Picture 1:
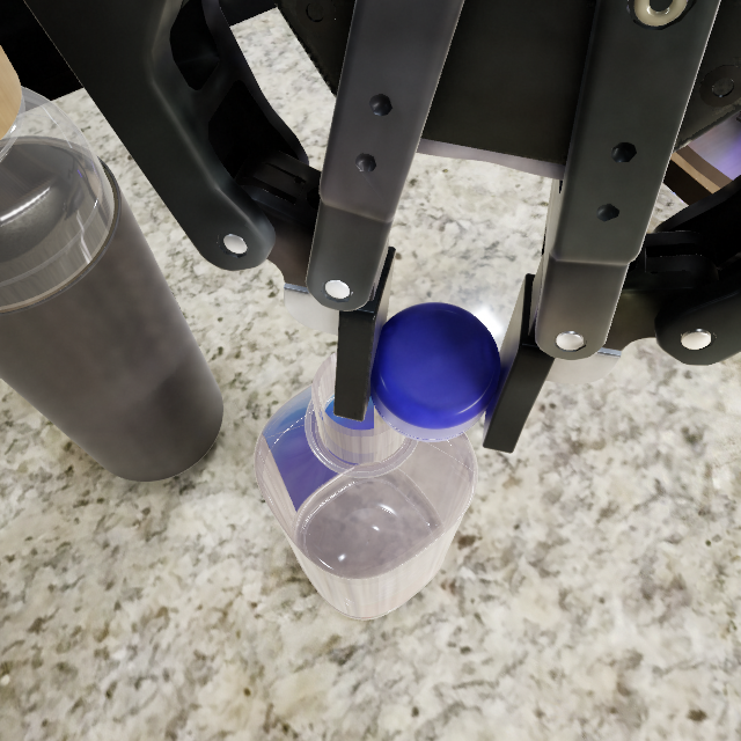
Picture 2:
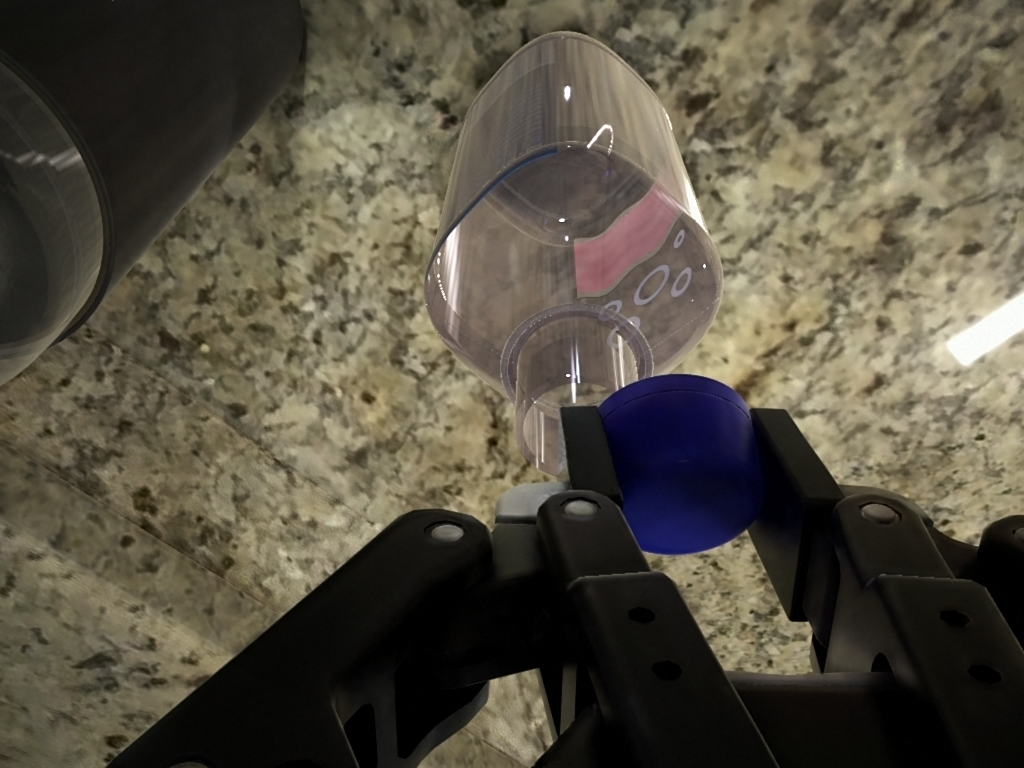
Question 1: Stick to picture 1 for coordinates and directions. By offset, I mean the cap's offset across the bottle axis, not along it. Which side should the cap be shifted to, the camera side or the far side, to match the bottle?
The camera side, 1 mm.
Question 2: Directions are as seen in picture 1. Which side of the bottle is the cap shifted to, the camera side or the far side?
The far side, 1 mm.
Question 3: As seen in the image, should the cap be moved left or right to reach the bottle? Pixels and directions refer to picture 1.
Left
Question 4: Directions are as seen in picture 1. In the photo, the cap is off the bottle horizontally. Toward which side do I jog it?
The left side
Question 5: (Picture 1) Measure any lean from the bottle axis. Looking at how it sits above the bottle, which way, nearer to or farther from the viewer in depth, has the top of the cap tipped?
Toward the viewer
